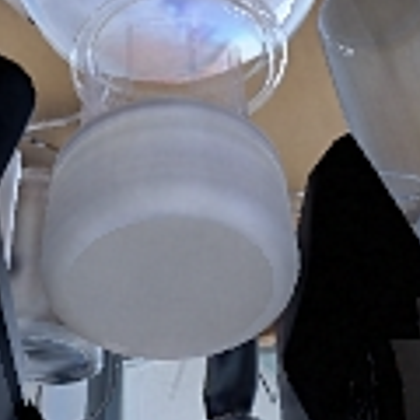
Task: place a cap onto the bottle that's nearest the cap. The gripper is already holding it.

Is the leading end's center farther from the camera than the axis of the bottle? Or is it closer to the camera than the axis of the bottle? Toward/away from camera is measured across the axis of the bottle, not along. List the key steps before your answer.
Leading end at (167, 190), bottle at (166, 142)
Gap along the axis ≈ 9.9 mm
Pushed straight on, it lands at (165, 131)
Its miss has a component of 11.4 px closer to the camera
Scale that way ≈ 4.51 px/mm
Offset = 11.4 / 4.51 = 2.5 mm
So: closer
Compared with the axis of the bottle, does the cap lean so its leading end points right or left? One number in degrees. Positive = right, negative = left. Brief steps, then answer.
Leading end at (167, 190)
10 mm back along its center line: (168, 245)
If it were straight, that would be at (169, 258)
The difference has a component of 0.3 px left
At about 8.49 px/mm, that's 0.3 / 8.49 = 0.0 mm
Its rear end leans asin(0.0 / 10) = 0° that way
So: 0
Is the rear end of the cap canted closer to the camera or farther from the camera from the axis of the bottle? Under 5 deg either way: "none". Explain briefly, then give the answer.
Leading end at (167, 190)
10 mm back along its center line: (168, 245)
If it were straight, that would be at (169, 258)
The difference has a component of 10.4 px closer to the camera
At about 4.11 px/mm, that's 10.4 / 4.11 = 2.5 mm
Its rear end leans asin(2.5 / 10) = 14° that way, so its leading end points farther from the camera
So: closer
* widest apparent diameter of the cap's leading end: 233 px
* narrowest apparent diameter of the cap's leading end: 175 px
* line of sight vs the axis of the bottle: 52 deg
